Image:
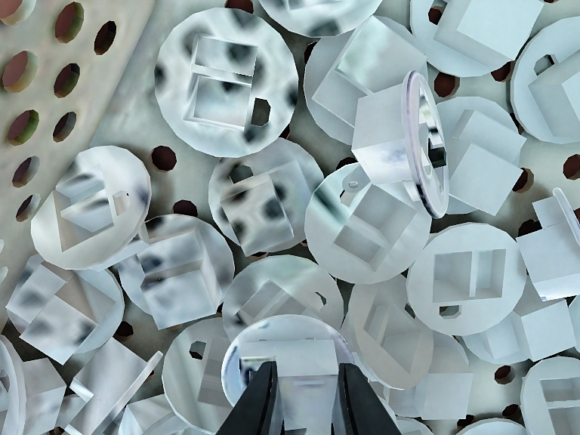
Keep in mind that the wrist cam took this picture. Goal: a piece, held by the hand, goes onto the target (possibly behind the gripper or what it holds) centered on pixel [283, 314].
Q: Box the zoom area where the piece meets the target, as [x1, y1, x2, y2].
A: [120, 125, 430, 435]
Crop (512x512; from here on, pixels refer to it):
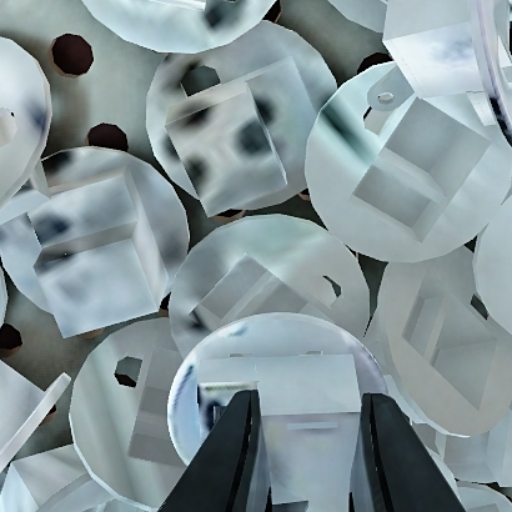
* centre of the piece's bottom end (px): (278, 404)
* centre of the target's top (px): (270, 312)
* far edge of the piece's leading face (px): (287, 493)
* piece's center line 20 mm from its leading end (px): (283, 504)
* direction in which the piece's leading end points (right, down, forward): [-0.03, -0.27, 0.96]
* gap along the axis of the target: 10.8 mm
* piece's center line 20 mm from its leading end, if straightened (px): (288, 503)
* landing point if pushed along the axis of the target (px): (275, 365)
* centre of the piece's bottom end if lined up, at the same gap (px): (273, 347)

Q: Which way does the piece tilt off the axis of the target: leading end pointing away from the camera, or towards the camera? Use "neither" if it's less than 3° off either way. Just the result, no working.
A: neither

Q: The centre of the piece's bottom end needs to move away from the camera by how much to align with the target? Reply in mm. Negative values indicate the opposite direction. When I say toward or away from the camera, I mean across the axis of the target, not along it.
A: -10.0

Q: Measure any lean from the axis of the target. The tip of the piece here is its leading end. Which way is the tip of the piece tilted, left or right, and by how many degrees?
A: Right, 2 degrees

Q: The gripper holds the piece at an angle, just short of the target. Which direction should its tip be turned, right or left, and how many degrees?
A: Left, 2 degrees
